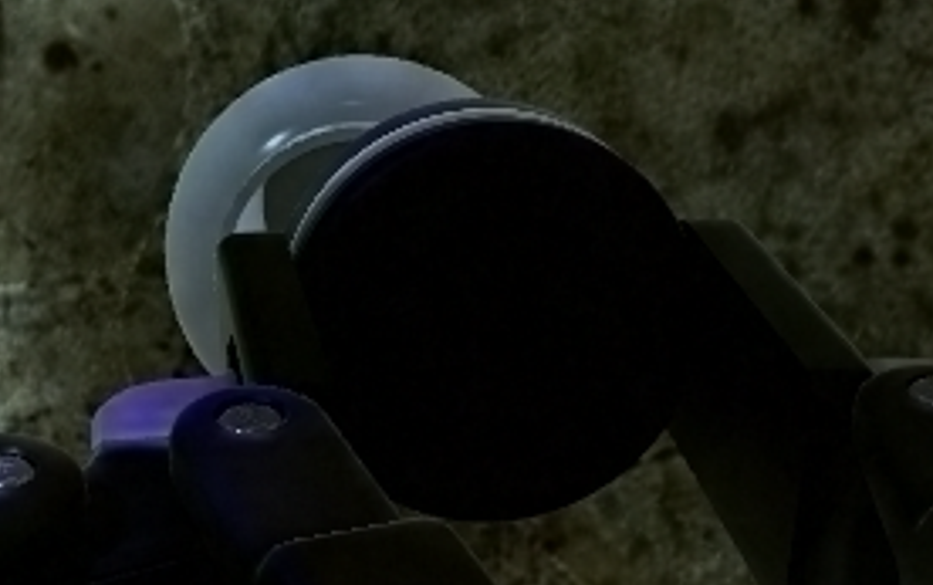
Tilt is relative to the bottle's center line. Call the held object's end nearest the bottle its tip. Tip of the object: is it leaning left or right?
Left.
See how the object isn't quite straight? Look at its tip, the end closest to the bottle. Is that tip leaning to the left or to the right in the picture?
Left
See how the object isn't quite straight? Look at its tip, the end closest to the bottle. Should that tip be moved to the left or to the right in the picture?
Right
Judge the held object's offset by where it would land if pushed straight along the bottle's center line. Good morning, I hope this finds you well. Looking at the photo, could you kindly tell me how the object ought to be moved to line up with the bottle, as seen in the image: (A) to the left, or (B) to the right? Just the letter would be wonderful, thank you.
A
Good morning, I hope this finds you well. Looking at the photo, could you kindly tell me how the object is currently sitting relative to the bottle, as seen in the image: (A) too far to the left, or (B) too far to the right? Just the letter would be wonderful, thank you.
B
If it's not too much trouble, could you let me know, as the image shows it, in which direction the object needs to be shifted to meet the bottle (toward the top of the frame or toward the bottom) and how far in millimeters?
Toward the bottom of the frame, 1.0 mm
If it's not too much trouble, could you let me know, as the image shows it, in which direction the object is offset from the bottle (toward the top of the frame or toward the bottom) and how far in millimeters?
Toward the top of the frame, 1.0 mm
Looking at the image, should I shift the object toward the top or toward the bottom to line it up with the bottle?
Shift it toward the bottom of the image.
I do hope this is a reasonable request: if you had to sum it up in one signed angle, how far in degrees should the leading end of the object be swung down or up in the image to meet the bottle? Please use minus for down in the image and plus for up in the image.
-9°
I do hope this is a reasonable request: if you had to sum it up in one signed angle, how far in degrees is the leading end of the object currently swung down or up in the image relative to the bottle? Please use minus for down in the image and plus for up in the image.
+9°
